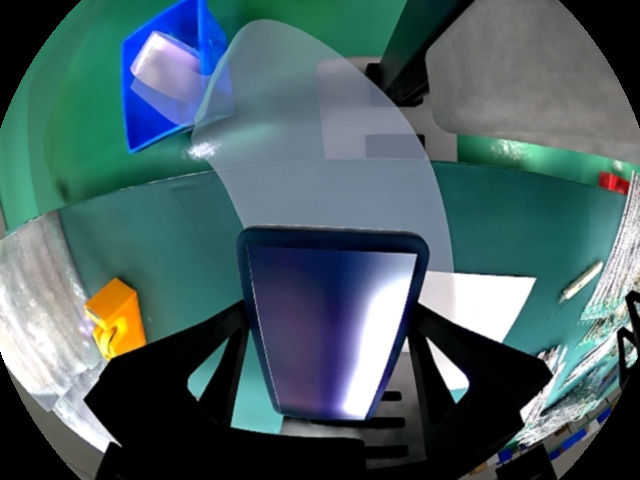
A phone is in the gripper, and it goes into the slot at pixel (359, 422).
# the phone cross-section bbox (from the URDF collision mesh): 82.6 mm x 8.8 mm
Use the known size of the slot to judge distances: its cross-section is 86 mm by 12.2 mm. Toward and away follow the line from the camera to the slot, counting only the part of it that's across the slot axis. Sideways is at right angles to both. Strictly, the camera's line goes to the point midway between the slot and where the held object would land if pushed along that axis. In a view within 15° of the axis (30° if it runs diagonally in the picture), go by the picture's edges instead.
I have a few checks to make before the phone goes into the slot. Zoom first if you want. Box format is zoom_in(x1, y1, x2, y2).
zoom_in(150, 130, 500, 480)
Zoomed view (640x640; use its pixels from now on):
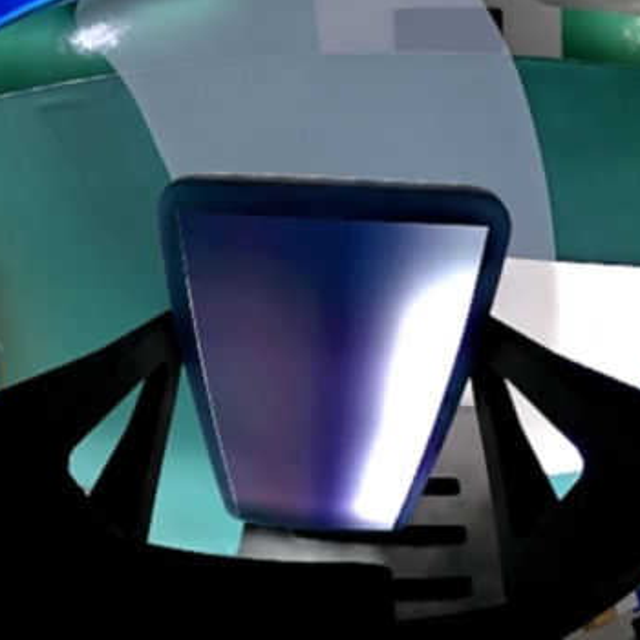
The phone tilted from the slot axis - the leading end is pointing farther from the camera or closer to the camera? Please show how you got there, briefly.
Leading end at (315, 523)
50 mm back along its center line: (319, 475)
If it were straight, that would be at (330, 475)
The difference has a component of 4.8 px closer to the camera
At about 2.17 px/mm, that's 4.8 / 2.17 = 2.2 mm
Its back end leans asin(2.2 / 50) = 3° that way, so its leading end points farther from the camera
=> Farther
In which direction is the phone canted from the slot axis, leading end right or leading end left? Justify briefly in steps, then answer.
Leading end at (315, 523)
50 mm back along its center line: (319, 475)
If it were straight, that would be at (330, 475)
The difference has a component of 9.8 px left
At about 2.59 px/mm, that's 9.8 / 2.59 = 3.8 mm
Its back end leans asin(3.8 / 50) = 4° that way, so its leading end points right
=> Right
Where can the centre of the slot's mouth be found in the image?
(382, 534)
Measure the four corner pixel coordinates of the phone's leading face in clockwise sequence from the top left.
(240, 508), (393, 519), (393, 533), (237, 521)
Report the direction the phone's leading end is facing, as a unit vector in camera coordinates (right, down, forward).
[-0.01, 0.91, 0.40]
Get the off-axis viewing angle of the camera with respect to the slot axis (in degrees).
26°
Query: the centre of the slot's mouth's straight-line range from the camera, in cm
22.6 cm
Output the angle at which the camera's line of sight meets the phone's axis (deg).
23°
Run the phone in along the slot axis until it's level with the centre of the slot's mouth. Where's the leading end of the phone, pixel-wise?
(314, 526)
